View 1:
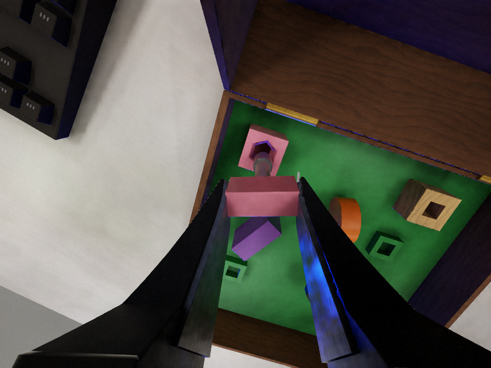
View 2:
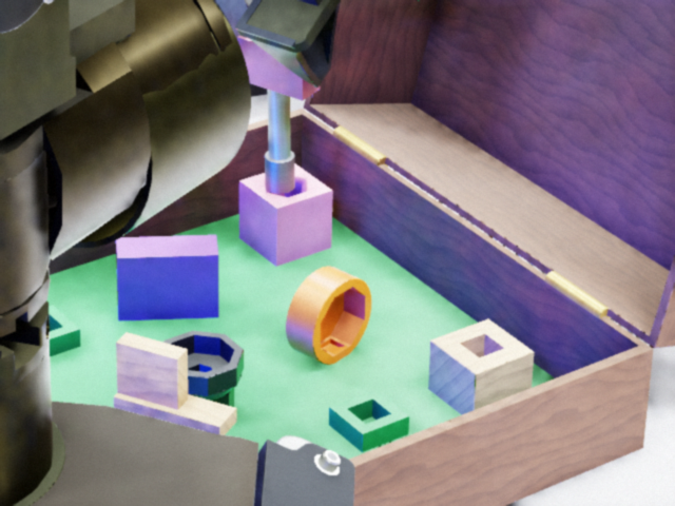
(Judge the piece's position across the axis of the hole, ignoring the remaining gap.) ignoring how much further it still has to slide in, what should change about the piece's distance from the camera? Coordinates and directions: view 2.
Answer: make it farther

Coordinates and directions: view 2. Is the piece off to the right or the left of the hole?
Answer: It's off to the left.

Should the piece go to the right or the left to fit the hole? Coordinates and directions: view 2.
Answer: It should go to the right.

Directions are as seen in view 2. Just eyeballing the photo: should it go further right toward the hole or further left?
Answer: It should go further right.
